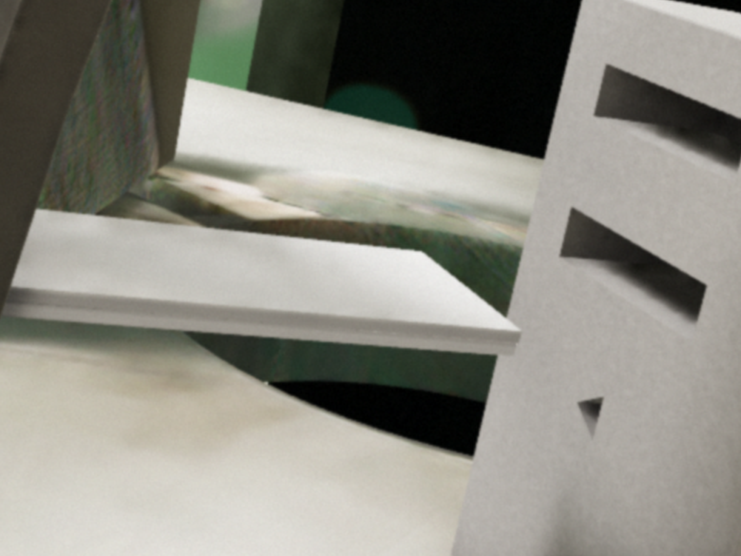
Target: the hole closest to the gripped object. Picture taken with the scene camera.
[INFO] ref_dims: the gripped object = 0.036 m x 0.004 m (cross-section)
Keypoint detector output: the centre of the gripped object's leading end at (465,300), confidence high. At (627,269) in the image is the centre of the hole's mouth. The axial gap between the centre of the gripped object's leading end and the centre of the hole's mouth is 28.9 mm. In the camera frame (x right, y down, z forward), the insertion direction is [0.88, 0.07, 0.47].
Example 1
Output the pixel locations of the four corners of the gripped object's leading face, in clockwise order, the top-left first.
(421,251), (522,331), (515,356), (416,274)
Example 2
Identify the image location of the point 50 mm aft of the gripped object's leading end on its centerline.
(160,271)
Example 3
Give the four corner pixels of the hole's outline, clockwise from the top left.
(571,206), (707,285), (691,341), (559,256)
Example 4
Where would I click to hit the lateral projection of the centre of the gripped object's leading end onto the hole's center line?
(475,257)
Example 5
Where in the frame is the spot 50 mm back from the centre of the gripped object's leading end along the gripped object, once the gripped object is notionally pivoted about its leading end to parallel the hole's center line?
(159,280)
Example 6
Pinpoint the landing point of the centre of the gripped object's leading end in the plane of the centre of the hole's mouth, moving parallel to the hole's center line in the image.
(617,310)
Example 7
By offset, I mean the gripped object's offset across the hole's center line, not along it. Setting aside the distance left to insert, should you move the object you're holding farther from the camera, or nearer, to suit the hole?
Nearer
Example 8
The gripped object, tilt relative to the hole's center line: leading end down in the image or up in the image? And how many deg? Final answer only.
Down, 1°
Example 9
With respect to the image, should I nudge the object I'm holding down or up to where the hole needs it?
up
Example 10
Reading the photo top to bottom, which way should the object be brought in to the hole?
Toward the top
